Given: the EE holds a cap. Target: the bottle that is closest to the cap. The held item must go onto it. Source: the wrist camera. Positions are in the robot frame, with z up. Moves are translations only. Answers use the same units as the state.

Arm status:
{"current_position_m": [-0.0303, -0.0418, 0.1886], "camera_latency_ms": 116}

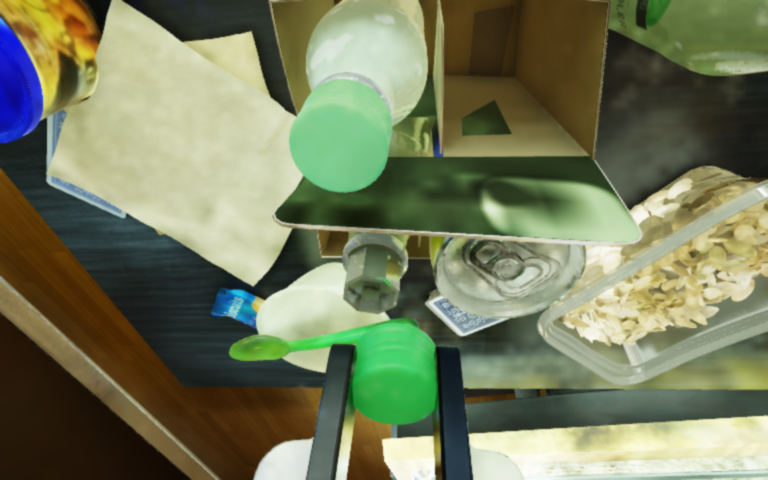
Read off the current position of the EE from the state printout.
[-0.0303, -0.0418, 0.1886]

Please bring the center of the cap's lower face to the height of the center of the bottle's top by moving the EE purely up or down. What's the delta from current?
[0.0000, 0.0000, -0.0186]
